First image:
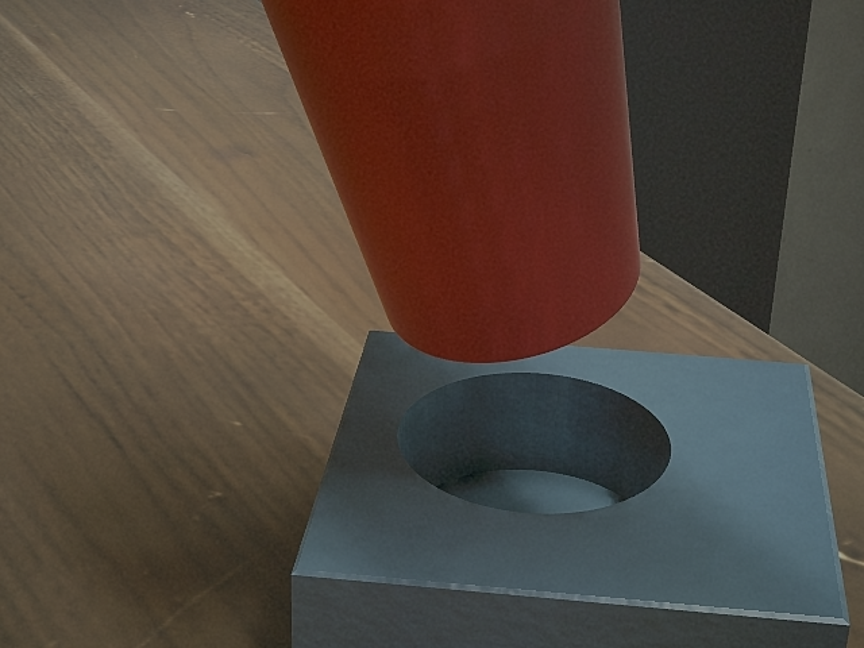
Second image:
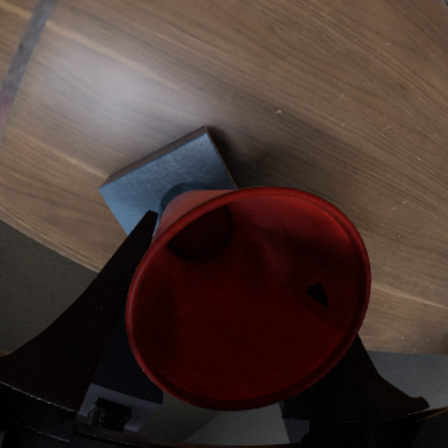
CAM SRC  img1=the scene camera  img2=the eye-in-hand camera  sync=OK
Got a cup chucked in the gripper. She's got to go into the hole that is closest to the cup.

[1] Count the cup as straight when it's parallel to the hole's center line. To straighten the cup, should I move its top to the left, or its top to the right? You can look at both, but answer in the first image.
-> Top to the right
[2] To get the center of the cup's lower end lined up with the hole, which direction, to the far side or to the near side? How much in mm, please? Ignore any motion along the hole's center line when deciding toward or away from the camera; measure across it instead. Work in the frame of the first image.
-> 5.2 mm to the far side
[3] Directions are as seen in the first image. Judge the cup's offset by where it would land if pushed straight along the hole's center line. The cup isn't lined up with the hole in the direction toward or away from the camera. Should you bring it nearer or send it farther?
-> Farther
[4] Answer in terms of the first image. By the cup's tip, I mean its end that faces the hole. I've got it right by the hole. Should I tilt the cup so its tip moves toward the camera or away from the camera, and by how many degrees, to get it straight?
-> Tip toward the camera, 9.8°
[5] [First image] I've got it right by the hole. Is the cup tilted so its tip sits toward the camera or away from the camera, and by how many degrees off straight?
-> Tip away from the camera, 9.8°
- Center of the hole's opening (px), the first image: [534, 438]
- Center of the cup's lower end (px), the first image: [512, 284]
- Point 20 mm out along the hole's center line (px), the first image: [539, 353]
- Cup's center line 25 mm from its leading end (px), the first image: [487, 177]
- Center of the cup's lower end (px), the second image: [197, 226]
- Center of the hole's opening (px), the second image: [192, 213]
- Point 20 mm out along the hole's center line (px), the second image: [193, 224]
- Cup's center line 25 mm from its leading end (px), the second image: [202, 233]
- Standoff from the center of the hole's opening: 37.9 mm
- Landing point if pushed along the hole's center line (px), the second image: [196, 205]
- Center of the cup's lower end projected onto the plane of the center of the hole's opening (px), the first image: [503, 449]
